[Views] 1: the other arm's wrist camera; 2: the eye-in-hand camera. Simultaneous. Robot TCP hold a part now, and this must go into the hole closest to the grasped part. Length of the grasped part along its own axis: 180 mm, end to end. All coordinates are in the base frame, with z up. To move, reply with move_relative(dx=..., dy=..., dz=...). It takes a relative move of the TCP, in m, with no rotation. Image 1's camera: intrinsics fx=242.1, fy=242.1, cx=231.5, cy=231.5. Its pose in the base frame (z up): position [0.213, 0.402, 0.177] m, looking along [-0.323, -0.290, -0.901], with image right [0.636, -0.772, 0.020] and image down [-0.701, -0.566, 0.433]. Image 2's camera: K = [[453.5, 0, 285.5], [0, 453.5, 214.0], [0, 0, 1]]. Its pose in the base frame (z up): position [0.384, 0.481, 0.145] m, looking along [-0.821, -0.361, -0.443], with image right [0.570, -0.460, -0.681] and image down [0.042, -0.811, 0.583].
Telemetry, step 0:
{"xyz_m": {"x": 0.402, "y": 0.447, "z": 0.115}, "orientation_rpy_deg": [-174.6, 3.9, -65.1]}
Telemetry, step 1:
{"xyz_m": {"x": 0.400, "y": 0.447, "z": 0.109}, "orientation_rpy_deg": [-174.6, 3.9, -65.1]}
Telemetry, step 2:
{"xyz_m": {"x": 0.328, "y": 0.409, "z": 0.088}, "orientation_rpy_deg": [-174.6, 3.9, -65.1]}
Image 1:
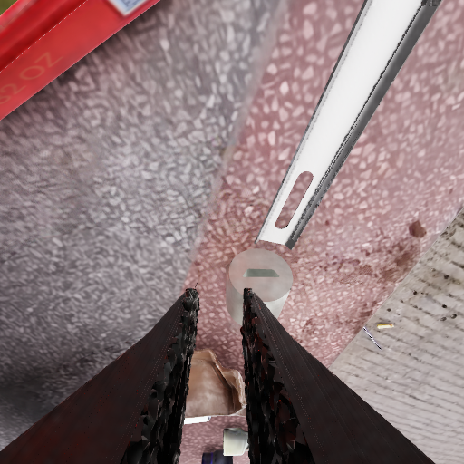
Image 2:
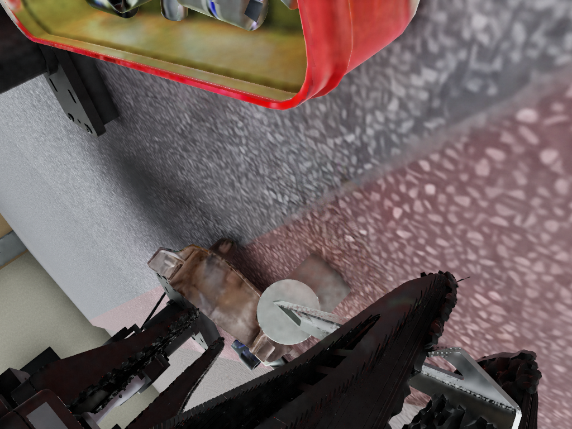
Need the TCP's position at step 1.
{"x": 0.400, "y": 0.447, "z": 0.109}

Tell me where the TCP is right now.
{"x": 0.328, "y": 0.409, "z": 0.088}

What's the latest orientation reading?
[-174.6, 3.9, -65.1]
